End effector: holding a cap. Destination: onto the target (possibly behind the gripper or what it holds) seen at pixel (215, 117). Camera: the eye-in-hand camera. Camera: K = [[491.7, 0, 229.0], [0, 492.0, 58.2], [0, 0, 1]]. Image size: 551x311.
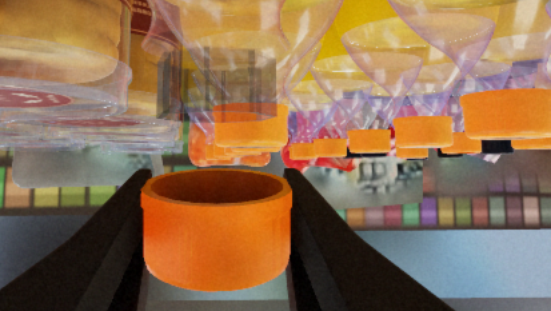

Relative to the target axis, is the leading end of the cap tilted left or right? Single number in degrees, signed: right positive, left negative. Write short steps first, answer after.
Leading end at (217,184)
10 mm back along its center line: (217,232)
If it were straight, that would be at (217,235)
The difference has a component of 0.0 px right
At about 4.83 px/mm, that's 0.0 / 4.83 = 0.0 mm
Its rear end leans asin(0.0 / 10) = 0° that way
Answer: 0

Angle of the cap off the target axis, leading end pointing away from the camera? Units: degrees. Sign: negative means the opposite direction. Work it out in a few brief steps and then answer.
Leading end at (217,184)
10 mm back along its center line: (217,232)
If it were straight, that would be at (217,235)
The difference has a component of 1.3 px farther from the camera
At about 0.63 px/mm, that's 1.3 / 0.63 = 2.1 mm
Its rear end leans asin(2.1 / 10) = 12° that way, so its leading end points closer to the camera
Answer: -12

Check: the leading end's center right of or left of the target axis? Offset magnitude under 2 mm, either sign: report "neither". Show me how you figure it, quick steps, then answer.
Leading end at (217,184), target at (215,117)
Gap along the axis ≈ 14.0 mm
Pushed straight on, it lands at (217,117)
Its miss has a component of 1.7 px right
Scale that way ≈ 4.64 px/mm
Offset = 1.7 / 4.64 = 0.4 mm
Answer: neither

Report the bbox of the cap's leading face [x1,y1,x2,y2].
[140, 168, 293, 206]

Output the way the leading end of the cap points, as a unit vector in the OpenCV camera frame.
[0.00, -1.00, 0.01]

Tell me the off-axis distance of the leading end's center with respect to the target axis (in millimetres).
0.4
